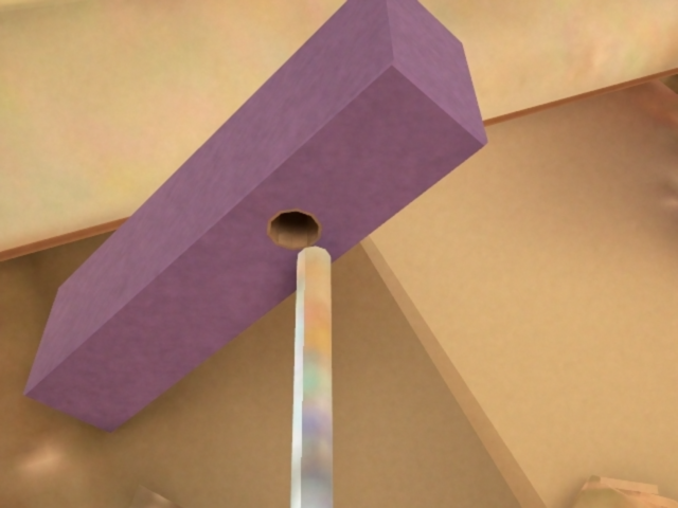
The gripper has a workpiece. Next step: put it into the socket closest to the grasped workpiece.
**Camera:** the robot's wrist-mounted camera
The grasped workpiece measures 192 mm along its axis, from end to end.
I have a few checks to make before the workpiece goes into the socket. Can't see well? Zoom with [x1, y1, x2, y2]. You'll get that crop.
[190, 160, 420, 390]
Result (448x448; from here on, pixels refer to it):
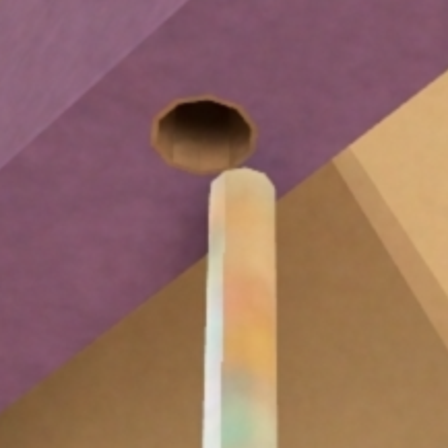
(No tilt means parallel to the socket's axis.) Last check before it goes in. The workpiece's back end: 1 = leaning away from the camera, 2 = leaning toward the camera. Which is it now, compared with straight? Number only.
2
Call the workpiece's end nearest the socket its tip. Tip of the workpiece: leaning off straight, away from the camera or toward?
Away
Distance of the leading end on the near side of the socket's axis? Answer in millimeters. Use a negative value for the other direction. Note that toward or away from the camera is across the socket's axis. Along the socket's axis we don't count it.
-4
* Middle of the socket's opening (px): (204, 136)
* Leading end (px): (242, 181)
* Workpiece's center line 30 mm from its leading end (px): (240, 414)
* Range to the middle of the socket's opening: 15.1 cm
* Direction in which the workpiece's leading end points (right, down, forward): [-0.02, -0.67, 0.74]
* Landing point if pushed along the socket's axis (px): (242, 168)
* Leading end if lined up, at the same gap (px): (203, 148)
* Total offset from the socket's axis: 6 mm
